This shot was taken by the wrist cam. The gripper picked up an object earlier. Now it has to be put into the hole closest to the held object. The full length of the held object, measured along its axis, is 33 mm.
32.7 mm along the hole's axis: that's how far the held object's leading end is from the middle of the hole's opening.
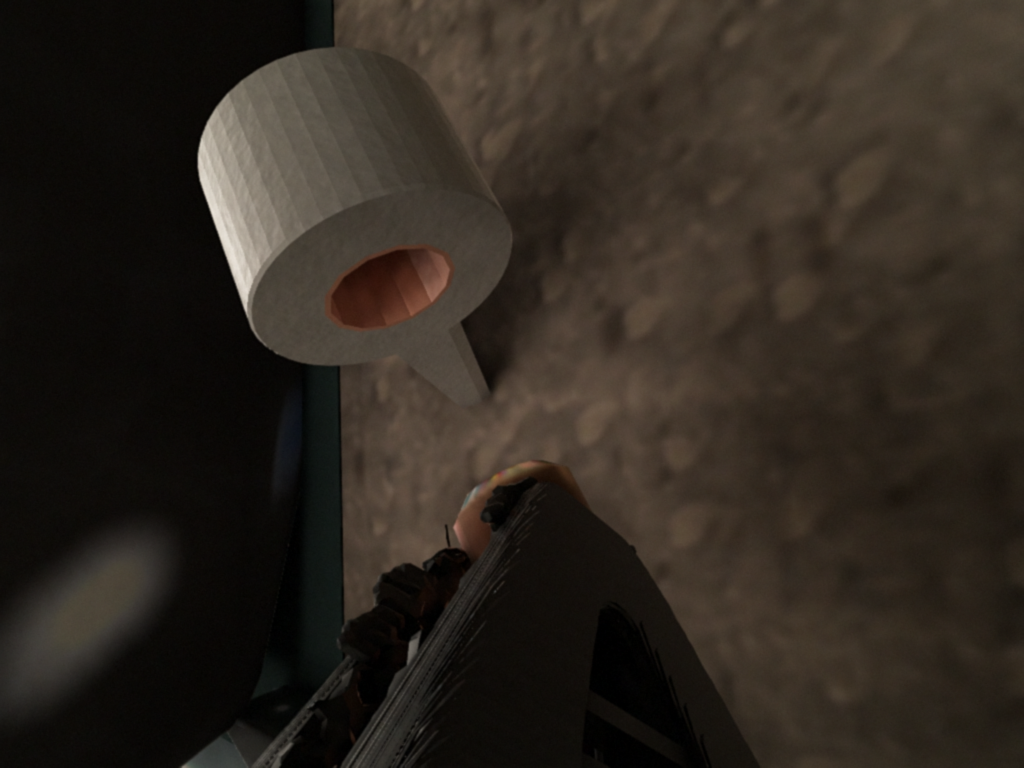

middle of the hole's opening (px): (391, 290)
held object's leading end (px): (505, 483)
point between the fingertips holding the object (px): (528, 546)
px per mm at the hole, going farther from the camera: 3.8
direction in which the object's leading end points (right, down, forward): [-0.43, -0.80, 0.42]
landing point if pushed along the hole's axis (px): (410, 282)
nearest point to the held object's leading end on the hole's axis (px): (484, 493)
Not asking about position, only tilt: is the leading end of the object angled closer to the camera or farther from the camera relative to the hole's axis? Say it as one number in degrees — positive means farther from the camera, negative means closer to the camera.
+5
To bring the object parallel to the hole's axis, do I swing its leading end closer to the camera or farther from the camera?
closer
